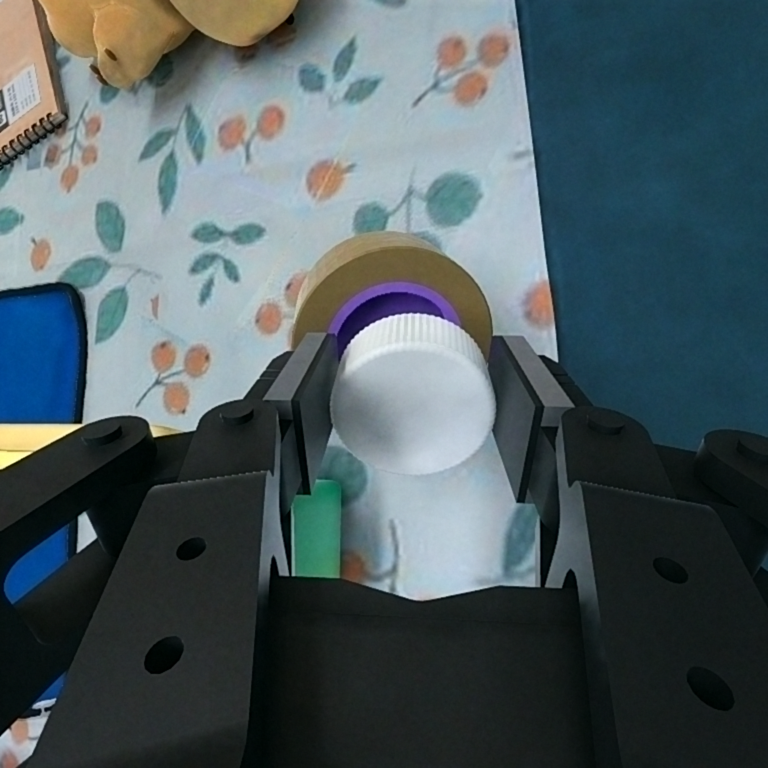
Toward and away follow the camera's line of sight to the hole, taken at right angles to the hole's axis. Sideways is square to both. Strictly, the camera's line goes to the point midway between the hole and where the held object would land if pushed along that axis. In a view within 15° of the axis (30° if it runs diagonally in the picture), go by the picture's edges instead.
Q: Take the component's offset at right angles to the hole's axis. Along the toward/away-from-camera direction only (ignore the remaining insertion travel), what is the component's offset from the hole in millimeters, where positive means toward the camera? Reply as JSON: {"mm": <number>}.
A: {"mm": 3.5}

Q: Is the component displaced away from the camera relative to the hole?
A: No

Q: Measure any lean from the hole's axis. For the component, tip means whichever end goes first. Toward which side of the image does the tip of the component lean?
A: Right

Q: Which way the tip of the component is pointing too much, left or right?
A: It points too much to the right.
